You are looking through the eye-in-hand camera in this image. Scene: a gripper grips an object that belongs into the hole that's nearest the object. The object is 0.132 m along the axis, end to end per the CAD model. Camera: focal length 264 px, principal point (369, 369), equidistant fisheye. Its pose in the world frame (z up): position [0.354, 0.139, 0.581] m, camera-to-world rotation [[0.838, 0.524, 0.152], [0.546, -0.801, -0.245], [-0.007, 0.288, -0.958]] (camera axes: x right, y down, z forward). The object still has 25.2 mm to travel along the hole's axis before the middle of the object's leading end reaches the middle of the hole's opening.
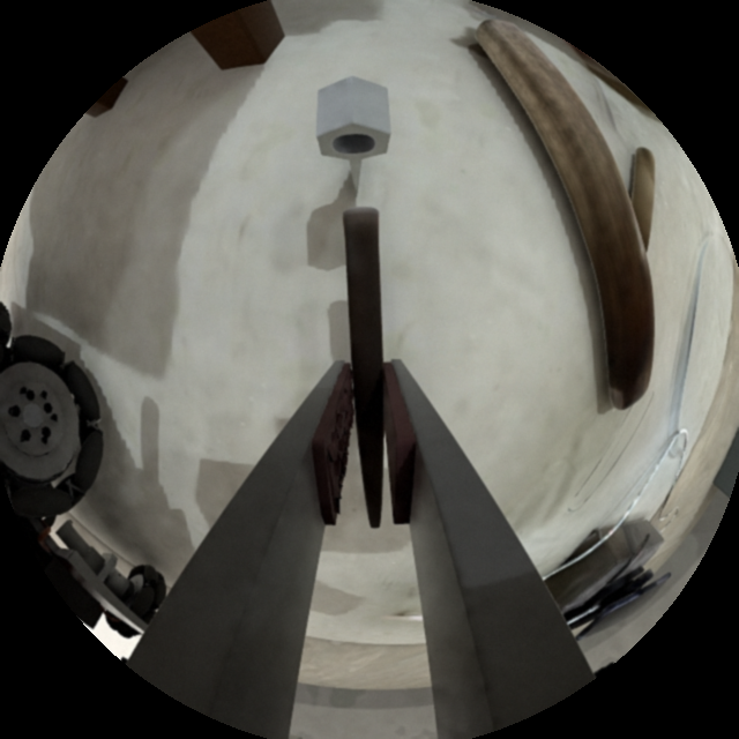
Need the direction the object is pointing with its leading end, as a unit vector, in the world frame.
[-0.58, 0.81, 0.02]
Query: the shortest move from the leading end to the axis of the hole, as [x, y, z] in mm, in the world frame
[-1.3, -0.9, 0.0]
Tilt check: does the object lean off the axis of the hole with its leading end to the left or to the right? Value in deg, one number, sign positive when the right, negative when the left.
-1
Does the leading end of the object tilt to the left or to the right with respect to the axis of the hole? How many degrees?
Left, 1°
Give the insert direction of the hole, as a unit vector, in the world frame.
[-0.57, 0.82, 0.00]
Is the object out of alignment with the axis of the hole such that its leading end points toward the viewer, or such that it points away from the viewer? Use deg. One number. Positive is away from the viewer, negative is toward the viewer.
-1
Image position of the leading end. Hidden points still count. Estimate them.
(360, 209)
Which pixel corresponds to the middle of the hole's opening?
(353, 144)
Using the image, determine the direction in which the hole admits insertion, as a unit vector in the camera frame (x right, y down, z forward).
[-0.03, -0.96, -0.29]
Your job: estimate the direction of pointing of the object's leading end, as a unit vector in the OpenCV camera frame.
[-0.04, -0.95, -0.31]
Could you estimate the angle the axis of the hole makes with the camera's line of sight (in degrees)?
58°
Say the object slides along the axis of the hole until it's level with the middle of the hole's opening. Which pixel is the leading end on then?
(358, 144)
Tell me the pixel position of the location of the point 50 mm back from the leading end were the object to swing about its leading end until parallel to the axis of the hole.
(365, 365)
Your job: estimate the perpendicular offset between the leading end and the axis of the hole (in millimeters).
1.6 mm
